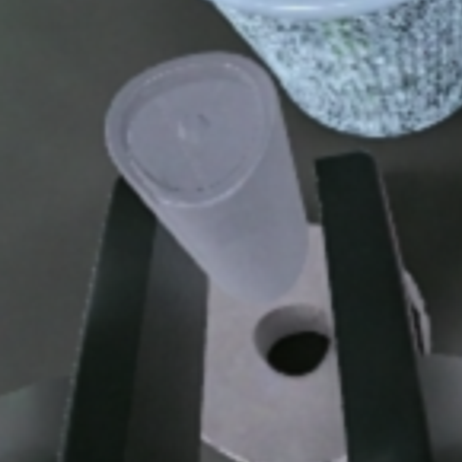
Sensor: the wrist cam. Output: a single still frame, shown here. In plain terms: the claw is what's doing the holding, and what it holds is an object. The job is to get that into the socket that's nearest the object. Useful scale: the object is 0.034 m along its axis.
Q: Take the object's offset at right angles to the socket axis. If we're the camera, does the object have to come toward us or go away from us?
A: away from us
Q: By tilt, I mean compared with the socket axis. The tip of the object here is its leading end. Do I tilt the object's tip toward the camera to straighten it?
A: Yes.
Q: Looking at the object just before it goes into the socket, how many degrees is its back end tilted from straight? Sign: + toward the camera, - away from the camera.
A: +8°
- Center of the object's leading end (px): (255, 248)
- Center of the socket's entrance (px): (293, 338)
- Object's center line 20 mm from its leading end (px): (224, 189)
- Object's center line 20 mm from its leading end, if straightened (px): (224, 166)
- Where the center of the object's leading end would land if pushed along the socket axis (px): (297, 358)
